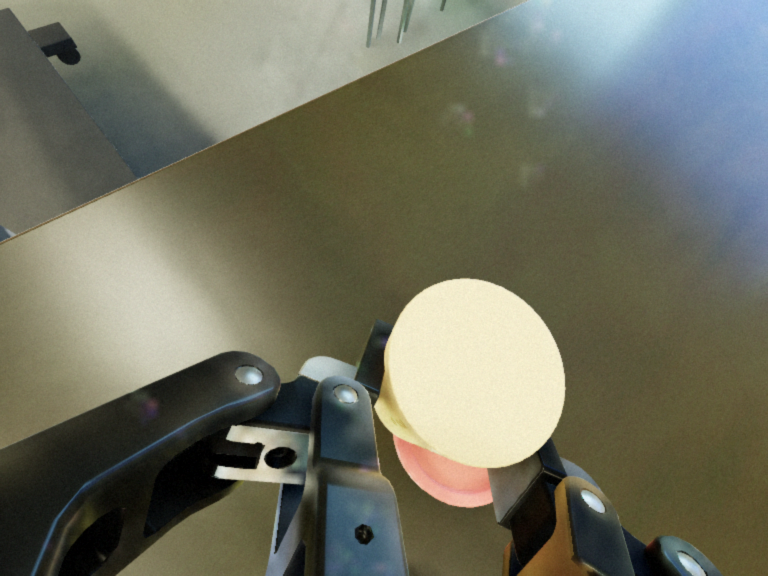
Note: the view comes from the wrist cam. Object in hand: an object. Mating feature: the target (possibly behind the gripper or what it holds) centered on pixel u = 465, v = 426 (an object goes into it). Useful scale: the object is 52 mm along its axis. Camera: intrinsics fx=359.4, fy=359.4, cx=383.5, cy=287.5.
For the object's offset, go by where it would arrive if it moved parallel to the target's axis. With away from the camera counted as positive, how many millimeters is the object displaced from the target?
-17.0 mm
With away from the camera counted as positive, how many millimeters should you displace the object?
17.0 mm
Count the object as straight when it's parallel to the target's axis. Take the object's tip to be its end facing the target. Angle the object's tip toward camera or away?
away
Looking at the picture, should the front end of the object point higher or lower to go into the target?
higher
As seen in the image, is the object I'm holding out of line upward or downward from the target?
upward
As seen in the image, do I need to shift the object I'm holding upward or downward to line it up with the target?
downward
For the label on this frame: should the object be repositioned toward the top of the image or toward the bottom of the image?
Bottom
